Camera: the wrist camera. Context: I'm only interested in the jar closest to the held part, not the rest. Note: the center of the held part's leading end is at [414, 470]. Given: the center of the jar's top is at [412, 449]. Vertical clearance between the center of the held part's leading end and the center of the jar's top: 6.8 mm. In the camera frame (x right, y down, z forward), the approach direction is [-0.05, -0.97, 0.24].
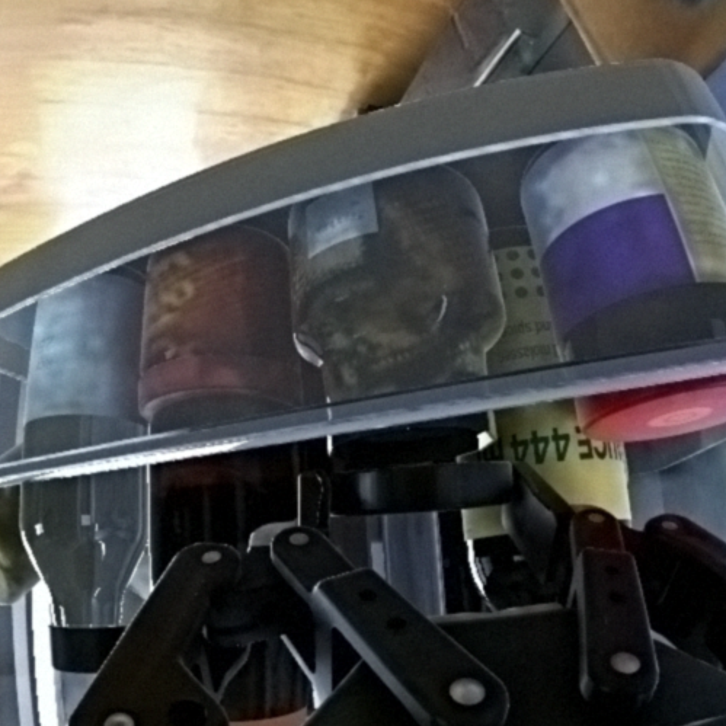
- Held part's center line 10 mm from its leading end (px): [416, 503]
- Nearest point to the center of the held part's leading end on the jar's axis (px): [414, 471]
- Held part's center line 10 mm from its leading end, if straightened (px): [416, 502]
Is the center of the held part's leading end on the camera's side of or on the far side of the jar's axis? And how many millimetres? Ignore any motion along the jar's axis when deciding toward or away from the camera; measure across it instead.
Camera's side, 2.3 mm
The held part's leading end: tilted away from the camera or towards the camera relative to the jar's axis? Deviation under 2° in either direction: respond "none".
Towards
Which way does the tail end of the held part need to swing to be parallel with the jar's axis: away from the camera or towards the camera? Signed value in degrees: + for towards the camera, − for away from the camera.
8
